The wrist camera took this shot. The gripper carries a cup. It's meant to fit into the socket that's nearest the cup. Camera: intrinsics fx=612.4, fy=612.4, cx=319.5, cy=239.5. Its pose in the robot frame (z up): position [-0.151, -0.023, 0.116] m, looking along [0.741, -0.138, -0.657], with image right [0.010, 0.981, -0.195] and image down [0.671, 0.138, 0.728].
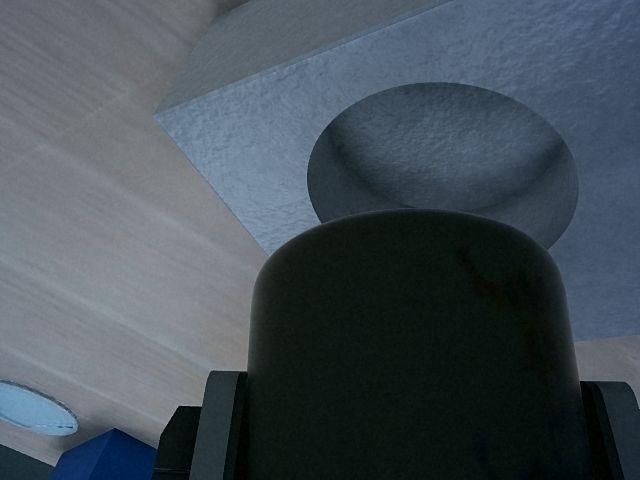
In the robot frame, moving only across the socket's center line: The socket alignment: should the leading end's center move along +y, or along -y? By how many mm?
+y, 5.2 mm

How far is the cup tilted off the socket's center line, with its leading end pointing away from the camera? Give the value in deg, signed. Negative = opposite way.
-16.3

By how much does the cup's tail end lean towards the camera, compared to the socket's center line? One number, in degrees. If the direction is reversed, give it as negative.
-16.3

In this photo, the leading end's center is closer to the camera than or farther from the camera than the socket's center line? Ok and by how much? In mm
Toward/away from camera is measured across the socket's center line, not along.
closer, 5.2 mm

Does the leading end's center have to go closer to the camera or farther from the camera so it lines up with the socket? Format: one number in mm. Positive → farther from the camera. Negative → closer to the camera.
5.2

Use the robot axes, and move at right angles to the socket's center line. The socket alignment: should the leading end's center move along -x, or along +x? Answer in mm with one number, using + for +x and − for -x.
5.0

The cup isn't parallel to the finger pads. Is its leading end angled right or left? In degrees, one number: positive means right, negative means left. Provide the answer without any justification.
-1.4

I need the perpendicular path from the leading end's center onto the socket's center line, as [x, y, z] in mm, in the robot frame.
[5.0, 5.2, 0.0]

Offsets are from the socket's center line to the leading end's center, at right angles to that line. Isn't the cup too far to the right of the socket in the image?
No

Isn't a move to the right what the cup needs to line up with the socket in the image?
Yes

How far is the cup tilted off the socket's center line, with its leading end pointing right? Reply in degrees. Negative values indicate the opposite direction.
-9.3

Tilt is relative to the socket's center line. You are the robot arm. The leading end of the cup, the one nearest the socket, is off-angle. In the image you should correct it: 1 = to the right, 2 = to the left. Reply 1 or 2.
1

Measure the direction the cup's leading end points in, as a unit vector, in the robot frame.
[-0.27, -0.17, -0.95]

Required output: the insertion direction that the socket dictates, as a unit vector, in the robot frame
[0.00, 0.00, -1.00]
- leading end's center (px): [403, 267]
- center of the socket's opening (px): [436, 197]
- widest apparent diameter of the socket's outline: 272 px
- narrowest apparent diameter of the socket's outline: 199 px
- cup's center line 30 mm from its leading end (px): [411, 427]
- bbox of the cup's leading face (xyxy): [272, 201, 540, 311]
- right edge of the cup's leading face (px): [539, 264]
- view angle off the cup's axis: 66.3 deg
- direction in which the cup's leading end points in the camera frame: [0.02, -0.90, 0.44]
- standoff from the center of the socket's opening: 25.9 mm
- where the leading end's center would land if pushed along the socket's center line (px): [415, 178]
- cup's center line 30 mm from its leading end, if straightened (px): [383, 408]
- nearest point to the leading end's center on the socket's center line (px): [427, 287]
